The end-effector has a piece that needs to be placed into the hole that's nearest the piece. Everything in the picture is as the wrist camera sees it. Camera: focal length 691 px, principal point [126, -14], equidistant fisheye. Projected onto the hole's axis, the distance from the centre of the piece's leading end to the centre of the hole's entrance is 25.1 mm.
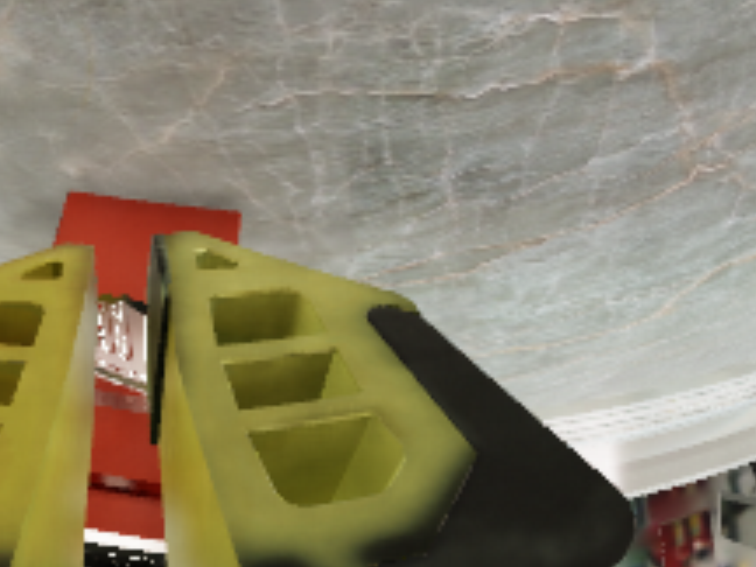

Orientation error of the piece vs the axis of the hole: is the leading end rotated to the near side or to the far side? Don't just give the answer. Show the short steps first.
If it were straight, the piece would be seen about 18° from end-on
It's seen about 14° from end-on
Its back end leans 18 - 14 = 4° to the near side, so its leading end points to the far side
=> far side
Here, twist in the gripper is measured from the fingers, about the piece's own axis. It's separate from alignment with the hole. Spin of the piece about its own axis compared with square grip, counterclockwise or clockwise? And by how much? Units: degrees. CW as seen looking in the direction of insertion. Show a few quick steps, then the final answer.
Across its leading end, its midline runs from [83, 366] to [174, 400]
Square in the fingers, that would run from [78, 383] to [177, 382]
So it's rolled about 23° clockwise
=> clockwise, 23°
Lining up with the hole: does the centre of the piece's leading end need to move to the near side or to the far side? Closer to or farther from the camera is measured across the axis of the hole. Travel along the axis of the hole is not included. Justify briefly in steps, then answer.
Leading end at [128, 383], hole at [128, 402]
Gap along the axis ≈ 25.1 mm
Pushed straight in, it lands at [130, 415]
Its miss has a component of 12.7 px to the near side
Scale that way ≈ 3.87 px/mm
Offset = 12.7 / 3.87 = 3.3 mm
=> far side
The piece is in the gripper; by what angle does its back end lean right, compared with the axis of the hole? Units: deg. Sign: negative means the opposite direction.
0
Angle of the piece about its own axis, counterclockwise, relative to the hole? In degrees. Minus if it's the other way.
-12
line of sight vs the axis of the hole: 17°
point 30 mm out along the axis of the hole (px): [125, 361]
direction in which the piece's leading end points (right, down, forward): [0.02, 0.73, 0.69]
